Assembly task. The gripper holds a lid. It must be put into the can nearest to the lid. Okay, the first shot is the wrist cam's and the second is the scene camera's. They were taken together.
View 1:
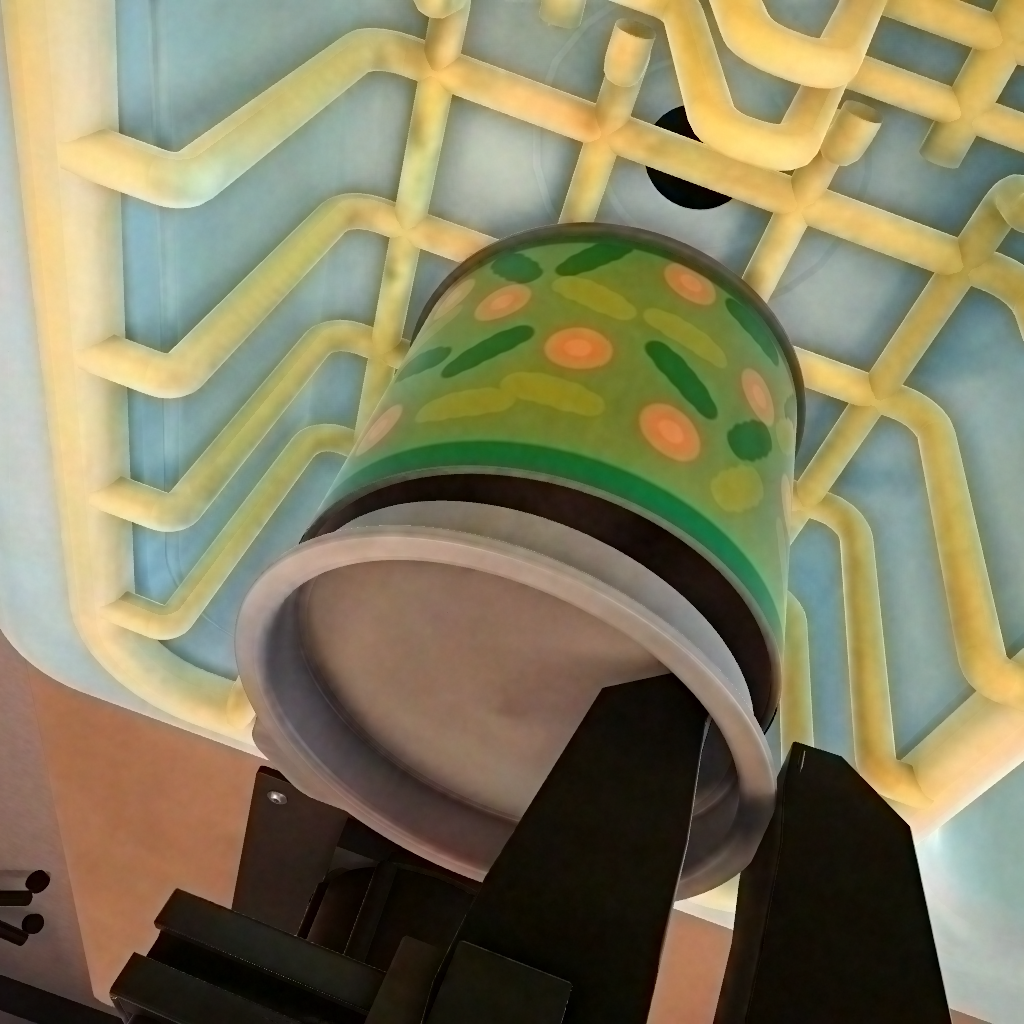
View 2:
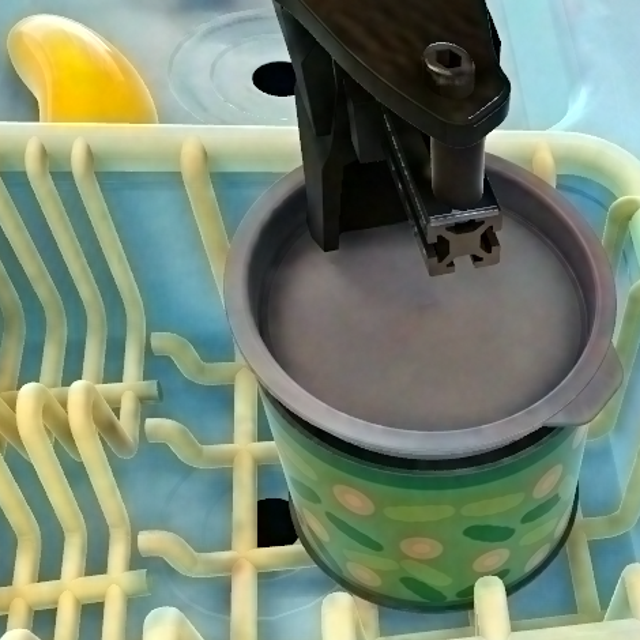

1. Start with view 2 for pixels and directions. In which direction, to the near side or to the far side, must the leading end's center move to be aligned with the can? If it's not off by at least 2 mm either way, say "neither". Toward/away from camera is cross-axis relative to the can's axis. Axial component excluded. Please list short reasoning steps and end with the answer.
View 2: leading end at x=429, y=318, can at x=431, y=332
View 1: leading end at x=513, y=682, can at x=524, y=657
Let g be the gap along the axis, d the offset away from view 2's camera, and s the offset to the right in view 2
s ≈ -0.3 mm
In view 2 it looks 2.6 mm out along the axis: 0.65 g + 0.76 d = 2.6
In view 1 it looks -0.3 mm across the axis (right is positive): 0.99 d - 0.14 s = -0.3
Solving: g = 4.4 mm, d = -0.3 mm
So: neither
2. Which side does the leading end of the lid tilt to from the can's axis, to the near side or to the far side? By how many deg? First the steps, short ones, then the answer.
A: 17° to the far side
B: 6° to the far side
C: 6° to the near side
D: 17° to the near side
If it were straight, the lid would be seen about 42° from end-on
It's seen about 36° from end-on
Its back end leans 42 - 36 = 6° to the near side, so its leading end points to the far side
So: B
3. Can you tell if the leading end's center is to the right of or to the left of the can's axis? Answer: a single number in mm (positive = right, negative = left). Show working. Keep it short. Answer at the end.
Leading end at x=429, y=318, can at x=431, y=332
Gap along the axis ≈ 4.4 mm
Pushed straight in, it lands at x=430, y=334
Its miss has a component of 1.6 px left
Scale that way ≈ 5.53 px/mm
Offset = 1.6 / 5.53 = 0.3 mm
So: -0.3
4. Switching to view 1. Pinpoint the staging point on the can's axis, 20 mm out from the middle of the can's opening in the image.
x=483, y=793
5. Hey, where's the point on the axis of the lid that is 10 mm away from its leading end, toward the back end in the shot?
x=486, y=747
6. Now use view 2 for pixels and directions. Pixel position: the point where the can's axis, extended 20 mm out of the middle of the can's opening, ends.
x=428, y=253
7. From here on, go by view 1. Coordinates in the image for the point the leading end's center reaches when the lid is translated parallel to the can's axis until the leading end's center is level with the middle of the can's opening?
x=522, y=655
